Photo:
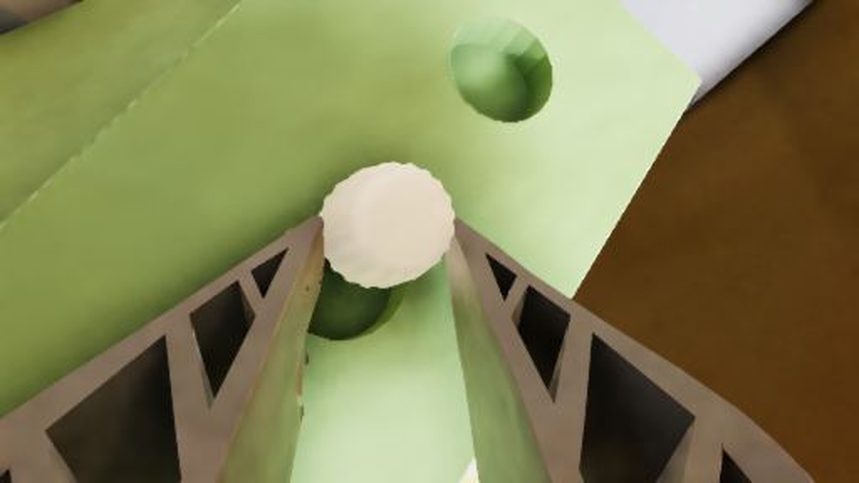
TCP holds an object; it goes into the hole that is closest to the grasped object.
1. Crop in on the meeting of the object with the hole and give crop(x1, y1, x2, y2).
crop(210, 30, 600, 420)
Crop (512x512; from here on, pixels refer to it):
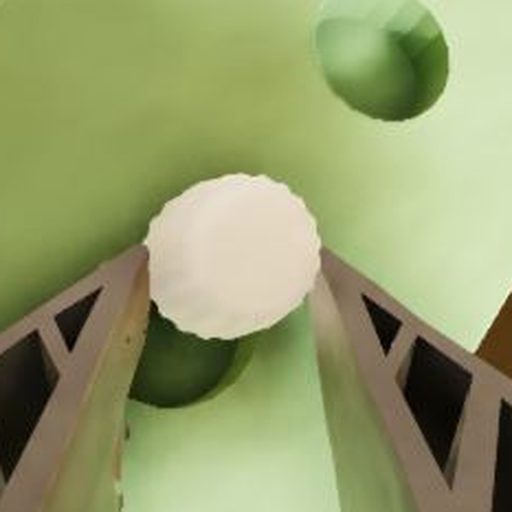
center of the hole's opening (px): [173, 318]
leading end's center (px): [218, 262]
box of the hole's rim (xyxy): [82, 232, 258, 407]
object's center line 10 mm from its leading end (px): [243, 251]
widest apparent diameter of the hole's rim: 179 px
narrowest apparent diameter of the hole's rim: 174 px
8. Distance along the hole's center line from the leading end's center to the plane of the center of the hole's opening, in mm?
Can't tell exactly when looking along the axis: probably 0 to 3 mm. A look from the side would settle it.
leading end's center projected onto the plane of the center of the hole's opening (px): [216, 264]
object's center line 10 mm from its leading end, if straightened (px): [243, 238]
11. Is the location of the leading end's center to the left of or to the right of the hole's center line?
right
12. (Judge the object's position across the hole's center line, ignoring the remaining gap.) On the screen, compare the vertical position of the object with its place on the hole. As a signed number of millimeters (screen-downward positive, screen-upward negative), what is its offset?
-6 mm
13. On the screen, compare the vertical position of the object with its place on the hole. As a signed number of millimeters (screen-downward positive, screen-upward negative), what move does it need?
+6 mm
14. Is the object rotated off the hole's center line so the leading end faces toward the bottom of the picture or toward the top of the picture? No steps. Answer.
up
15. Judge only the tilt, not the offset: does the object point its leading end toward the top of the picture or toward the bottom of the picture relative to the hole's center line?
up
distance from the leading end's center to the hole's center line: 7 mm
